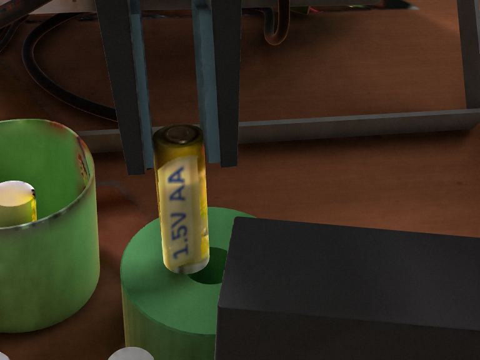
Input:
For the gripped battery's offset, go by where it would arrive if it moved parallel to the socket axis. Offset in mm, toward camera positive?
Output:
2.0 mm
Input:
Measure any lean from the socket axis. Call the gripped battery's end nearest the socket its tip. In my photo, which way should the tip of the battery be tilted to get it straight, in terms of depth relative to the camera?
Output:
Away from the camera
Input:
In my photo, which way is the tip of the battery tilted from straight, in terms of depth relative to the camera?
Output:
Toward the camera
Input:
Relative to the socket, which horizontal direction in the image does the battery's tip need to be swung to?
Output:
Left
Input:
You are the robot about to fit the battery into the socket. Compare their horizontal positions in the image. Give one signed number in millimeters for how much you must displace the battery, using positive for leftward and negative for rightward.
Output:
-7.4 mm
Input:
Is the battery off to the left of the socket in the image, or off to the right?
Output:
It's off to the left.
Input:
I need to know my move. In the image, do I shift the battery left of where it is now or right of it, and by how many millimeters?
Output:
Right of it, 7.4 mm
